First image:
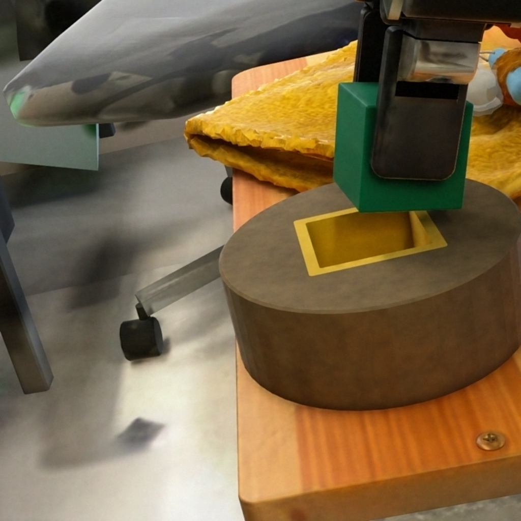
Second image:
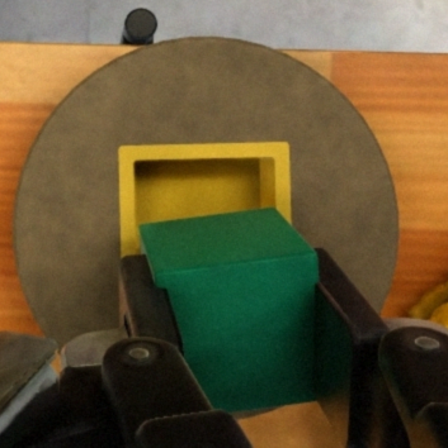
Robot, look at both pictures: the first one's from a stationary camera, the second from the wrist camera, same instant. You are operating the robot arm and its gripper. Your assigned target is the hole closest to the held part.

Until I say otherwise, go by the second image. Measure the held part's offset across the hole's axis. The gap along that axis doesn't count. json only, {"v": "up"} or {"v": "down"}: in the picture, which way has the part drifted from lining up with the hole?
{"v": "down"}

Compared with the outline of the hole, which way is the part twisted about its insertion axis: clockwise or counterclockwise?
It's twisted counterclockwise.

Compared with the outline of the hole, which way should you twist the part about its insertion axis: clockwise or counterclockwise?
Twist it clockwise.

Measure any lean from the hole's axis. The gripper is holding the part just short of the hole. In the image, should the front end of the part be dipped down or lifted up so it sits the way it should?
down

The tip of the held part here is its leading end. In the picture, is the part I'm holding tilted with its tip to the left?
Yes

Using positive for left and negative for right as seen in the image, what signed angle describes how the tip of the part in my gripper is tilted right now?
3°
